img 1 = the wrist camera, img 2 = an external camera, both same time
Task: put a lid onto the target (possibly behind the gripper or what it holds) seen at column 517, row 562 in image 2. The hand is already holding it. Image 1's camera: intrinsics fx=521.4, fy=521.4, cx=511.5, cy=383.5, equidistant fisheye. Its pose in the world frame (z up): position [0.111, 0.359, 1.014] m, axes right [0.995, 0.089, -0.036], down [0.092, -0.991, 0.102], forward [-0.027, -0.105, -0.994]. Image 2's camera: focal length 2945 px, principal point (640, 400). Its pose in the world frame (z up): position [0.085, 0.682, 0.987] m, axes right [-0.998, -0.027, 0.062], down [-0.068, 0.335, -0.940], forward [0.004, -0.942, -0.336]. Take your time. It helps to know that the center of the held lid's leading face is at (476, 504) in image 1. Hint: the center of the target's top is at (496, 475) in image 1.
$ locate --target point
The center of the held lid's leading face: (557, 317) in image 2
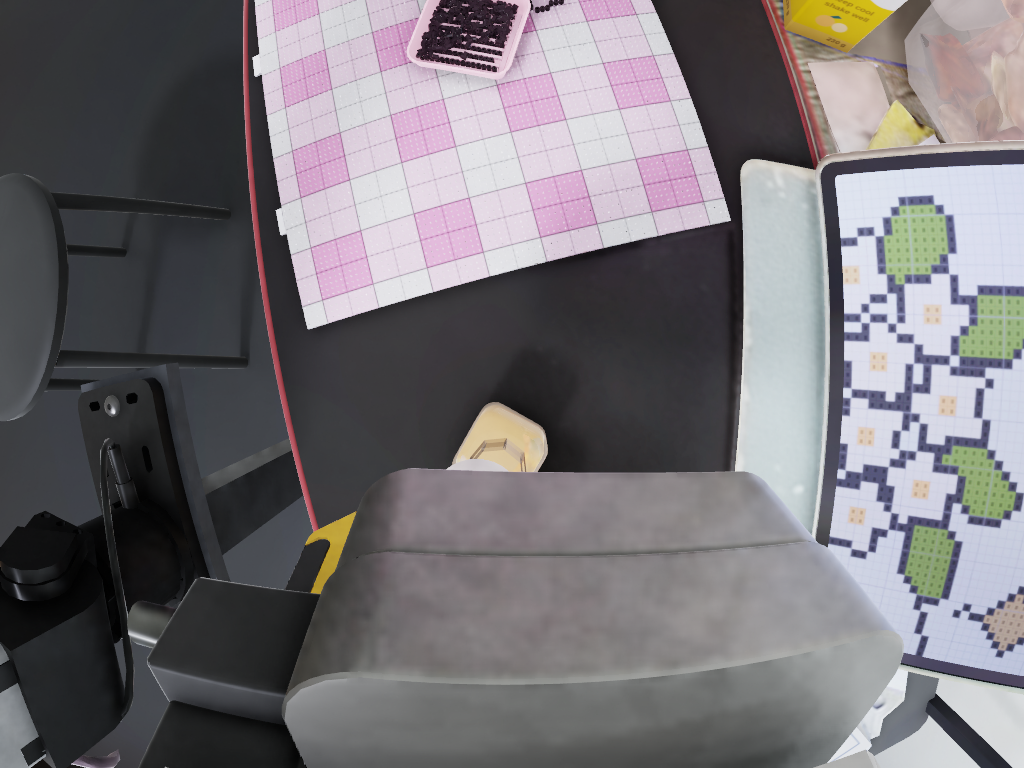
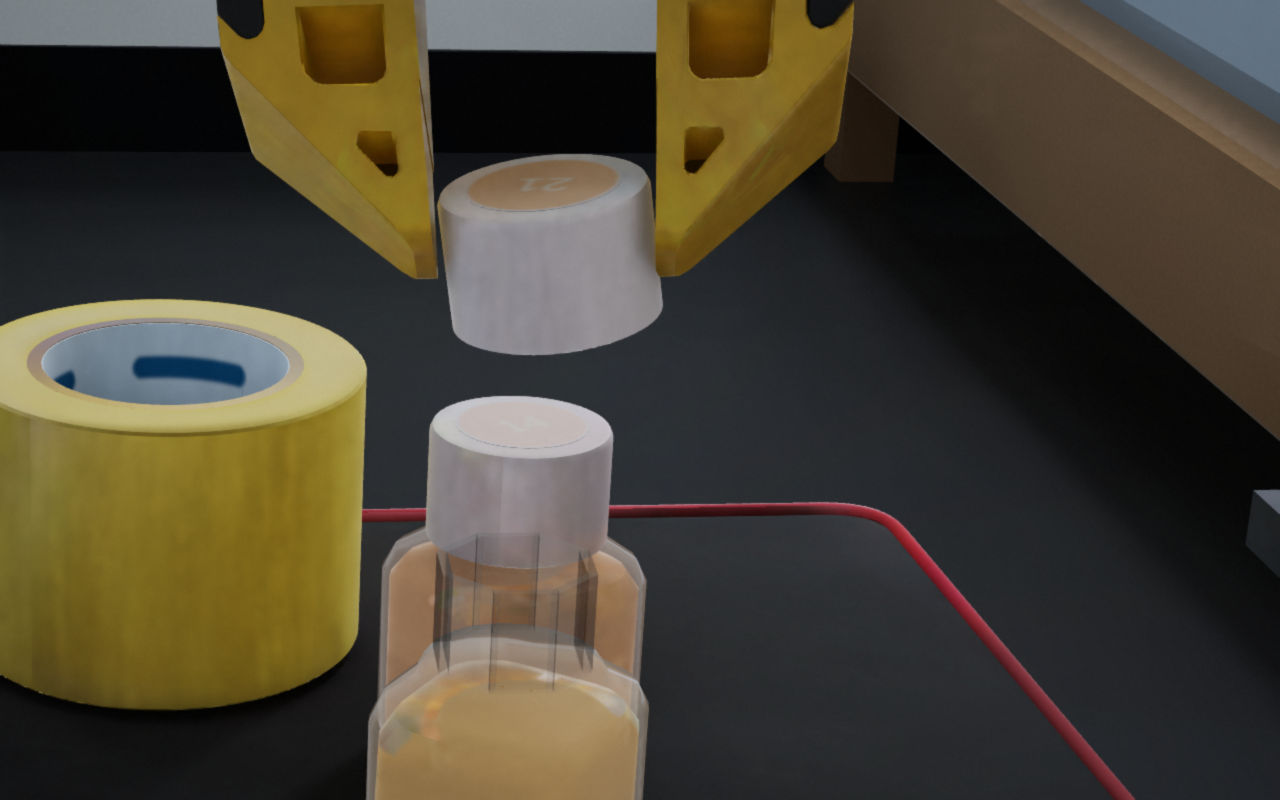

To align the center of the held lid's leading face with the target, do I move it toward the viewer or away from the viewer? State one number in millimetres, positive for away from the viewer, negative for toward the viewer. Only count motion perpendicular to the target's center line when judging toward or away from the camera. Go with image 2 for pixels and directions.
1.0
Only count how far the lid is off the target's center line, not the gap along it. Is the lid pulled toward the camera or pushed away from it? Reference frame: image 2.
pulled
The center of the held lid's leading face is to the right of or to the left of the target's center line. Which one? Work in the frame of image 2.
right
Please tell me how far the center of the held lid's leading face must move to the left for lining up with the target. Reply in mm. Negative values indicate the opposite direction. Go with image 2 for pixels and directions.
3.8
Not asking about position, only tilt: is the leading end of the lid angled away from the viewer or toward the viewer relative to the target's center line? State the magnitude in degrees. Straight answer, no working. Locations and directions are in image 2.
3° away
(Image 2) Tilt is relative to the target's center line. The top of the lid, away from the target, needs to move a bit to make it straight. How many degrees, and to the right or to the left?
9° to the right
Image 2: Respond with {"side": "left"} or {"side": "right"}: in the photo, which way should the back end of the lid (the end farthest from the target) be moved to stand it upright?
{"side": "right"}
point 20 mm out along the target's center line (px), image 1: (492, 491)
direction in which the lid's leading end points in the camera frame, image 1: [-0.12, -0.06, 0.99]
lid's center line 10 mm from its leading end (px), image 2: (550, 247)
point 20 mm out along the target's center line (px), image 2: (524, 427)
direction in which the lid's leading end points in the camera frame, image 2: [0.09, 0.92, 0.38]
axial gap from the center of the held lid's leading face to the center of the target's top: 36.4 mm
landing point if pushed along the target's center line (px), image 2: (544, 566)
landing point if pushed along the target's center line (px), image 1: (486, 472)
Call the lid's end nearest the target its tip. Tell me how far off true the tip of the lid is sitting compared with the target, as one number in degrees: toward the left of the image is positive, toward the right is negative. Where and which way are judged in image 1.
8°
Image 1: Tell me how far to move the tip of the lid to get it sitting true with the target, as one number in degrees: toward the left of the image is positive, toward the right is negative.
-8°
